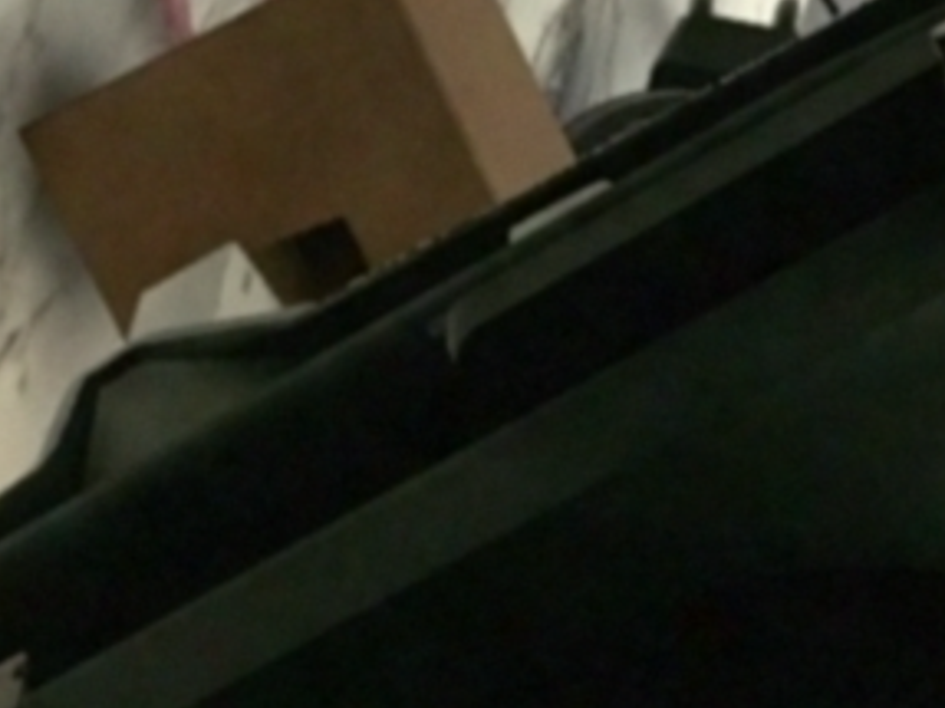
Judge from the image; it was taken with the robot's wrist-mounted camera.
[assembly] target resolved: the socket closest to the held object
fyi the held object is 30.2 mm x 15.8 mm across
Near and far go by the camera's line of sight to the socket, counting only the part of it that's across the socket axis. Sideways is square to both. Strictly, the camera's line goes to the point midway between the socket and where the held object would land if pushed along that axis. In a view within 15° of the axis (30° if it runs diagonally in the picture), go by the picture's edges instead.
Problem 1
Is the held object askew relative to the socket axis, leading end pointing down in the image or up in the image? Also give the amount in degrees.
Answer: up, 19°
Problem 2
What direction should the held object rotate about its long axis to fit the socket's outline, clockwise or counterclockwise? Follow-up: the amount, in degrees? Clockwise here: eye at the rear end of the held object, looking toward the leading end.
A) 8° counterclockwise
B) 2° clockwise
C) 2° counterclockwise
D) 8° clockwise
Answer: B
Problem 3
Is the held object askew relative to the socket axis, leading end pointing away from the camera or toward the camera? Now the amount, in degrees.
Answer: away, 17°
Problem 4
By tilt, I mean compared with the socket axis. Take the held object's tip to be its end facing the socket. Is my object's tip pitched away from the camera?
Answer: Yes.
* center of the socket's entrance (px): [342, 336]
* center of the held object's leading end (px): [247, 348]
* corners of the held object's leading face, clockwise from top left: [142, 292], [234, 239], [352, 402], [260, 450]
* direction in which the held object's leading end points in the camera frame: [0.11, -0.41, 0.91]
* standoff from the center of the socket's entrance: 20 mm
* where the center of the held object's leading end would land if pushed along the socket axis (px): [314, 295]
